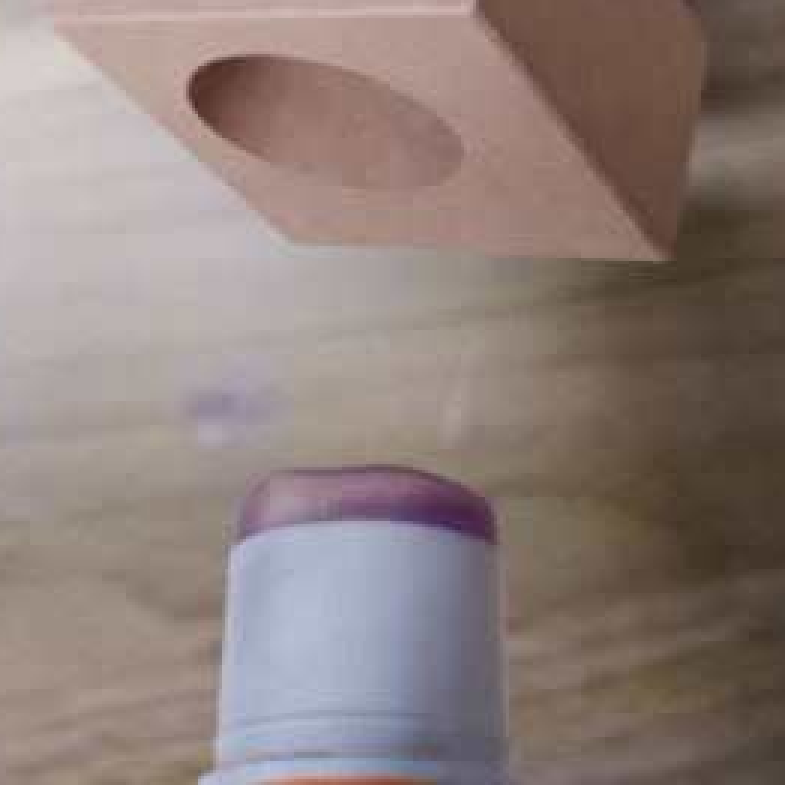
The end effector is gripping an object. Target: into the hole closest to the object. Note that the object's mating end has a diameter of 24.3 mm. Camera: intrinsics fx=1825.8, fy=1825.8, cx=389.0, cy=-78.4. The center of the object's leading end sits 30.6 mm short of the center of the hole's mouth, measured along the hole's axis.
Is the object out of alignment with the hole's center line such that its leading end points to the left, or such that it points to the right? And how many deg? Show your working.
Leading end at [366, 495]
20 mm back along its center line: [362, 734]
If it were straight, that would be at [308, 729]
The difference has a component of 52.6 px to the right
At about 11.93 px/mm, that's 52.6 / 11.93 = 4.4 mm
Its rear end leans asin(4.4 / 20) = 13° that way, so its leading end points to the left
Answer: left, 13°
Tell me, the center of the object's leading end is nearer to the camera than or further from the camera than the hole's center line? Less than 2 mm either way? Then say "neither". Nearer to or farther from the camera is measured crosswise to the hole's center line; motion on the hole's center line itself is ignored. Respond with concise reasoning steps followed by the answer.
Leading end at [366, 495], hole at [324, 126]
Gap along the axis ≈ 30.6 mm
Pushed straight in, it lands at [443, 186]
Its miss has a component of 26.9 px further from the camera
Scale that way ≈ 4.03 px/mm
Offset = 26.9 / 4.03 = 6.7 mm
Answer: further
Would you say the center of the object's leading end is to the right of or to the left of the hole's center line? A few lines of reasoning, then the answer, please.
Leading end at [366, 495], hole at [324, 126]
Gap along the axis ≈ 30.6 mm
Pushed straight in, it lands at [443, 186]
Its miss has a component of 130.2 px to the right
Scale that way ≈ 10.34 px/mm
Offset = 130.2 / 10.34 = 12.6 mm
Answer: right
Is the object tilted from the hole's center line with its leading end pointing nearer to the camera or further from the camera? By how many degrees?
further, 5°
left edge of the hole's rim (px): [185, 88]
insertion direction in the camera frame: [0.24, -0.83, 0.50]
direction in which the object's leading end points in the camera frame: [0.01, -0.82, 0.57]
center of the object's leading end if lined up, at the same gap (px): [233, 439]
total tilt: 14°
